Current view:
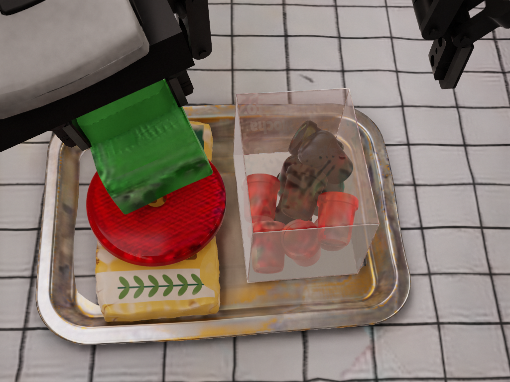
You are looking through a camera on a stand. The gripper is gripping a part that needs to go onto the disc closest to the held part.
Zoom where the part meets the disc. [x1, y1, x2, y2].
[0, 80, 280, 360]
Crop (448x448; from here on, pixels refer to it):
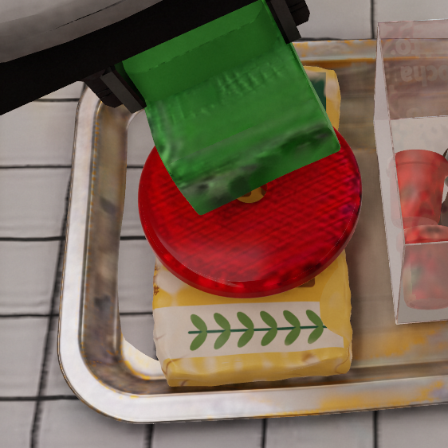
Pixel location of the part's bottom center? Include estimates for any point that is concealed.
[249, 128]
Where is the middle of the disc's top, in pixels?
[248, 187]
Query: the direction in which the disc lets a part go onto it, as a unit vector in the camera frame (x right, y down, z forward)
[-0.05, 0.50, 0.86]
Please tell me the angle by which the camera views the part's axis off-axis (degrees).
40.0
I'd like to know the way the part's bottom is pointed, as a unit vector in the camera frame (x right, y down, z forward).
[0.21, 0.52, 0.83]
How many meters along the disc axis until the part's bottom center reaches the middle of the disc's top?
0.0276 m
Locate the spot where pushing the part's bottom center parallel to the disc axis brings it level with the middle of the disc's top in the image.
[253, 161]
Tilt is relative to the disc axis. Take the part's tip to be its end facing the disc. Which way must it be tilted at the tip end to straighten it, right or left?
left
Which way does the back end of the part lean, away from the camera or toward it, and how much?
Away from the camera, 4.8 degrees.
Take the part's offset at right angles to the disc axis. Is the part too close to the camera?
No.
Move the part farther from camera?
No
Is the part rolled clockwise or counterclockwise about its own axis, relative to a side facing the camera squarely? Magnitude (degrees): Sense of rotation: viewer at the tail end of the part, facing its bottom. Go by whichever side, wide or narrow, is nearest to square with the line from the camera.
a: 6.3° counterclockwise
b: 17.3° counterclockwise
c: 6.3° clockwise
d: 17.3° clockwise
c
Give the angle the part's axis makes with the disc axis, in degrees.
15.1
